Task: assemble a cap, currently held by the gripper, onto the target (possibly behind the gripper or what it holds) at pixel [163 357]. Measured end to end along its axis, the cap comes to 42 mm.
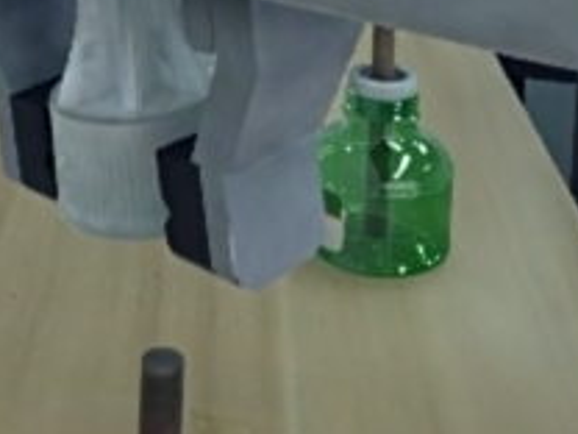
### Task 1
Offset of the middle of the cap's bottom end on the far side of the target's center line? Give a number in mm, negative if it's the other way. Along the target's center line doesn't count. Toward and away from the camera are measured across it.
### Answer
-3.9
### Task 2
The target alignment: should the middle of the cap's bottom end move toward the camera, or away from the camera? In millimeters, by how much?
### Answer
3.9 mm away
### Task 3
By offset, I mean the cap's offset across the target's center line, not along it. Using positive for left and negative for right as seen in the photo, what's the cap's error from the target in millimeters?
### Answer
+2.6 mm
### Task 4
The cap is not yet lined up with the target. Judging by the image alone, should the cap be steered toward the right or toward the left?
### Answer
Toward the right
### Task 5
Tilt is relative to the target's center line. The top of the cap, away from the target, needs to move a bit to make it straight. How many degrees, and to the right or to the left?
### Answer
9° to the right
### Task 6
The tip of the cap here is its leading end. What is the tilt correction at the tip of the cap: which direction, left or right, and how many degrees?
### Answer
Left, 9°
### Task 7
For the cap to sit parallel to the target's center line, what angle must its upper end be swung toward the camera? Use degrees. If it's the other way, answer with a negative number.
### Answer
-1
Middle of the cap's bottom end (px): (153, 194)
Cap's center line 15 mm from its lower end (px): (142, 98)
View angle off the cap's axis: 65°
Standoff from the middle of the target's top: 27.5 mm
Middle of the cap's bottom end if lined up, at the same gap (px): (171, 184)
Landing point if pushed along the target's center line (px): (146, 370)
